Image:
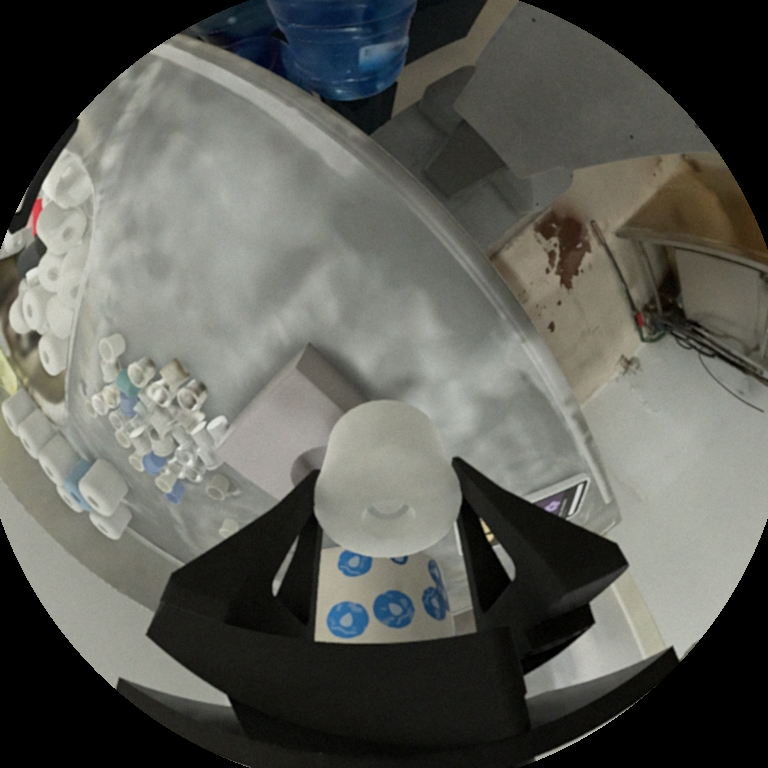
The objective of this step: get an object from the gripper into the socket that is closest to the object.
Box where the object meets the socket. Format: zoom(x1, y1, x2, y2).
zoom(230, 240, 570, 580)
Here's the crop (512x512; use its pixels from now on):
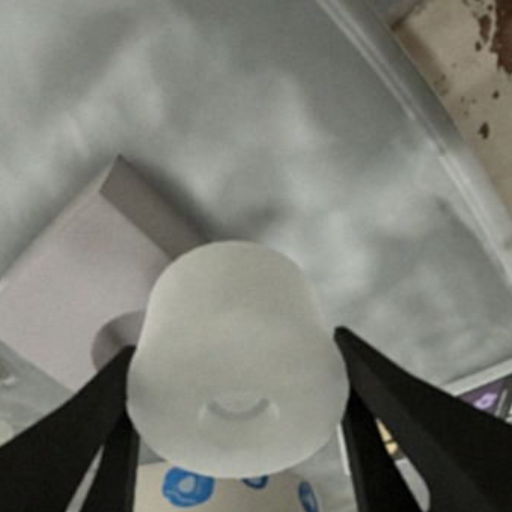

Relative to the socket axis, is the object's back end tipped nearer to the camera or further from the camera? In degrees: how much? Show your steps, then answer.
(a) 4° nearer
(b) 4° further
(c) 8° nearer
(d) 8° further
If it were straight, the object would be seen about 41° from end-on
It's seen about 33° from end-on
Its back end leans 41 - 33 = 8° nearer to the camera, so its leading end points further from the camera
Final answer: c

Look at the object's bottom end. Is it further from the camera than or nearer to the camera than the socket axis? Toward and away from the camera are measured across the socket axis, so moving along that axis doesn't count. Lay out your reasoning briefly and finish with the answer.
Leading end at (233, 319), socket at (160, 363)
Gap along the axis ≈ 15.2 mm
Pushed straight in, it lands at (231, 292)
Its miss has a component of 73.1 px nearer to the camera
Scale that way ≈ 1.86 px/mm
Offset = 73.1 / 1.86 = 39.3 mm
Final answer: Nearer
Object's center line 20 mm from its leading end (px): (235, 355)
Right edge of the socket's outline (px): (230, 365)
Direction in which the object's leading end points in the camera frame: [-0.03, -0.32, 0.95]
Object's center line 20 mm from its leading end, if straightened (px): (236, 362)
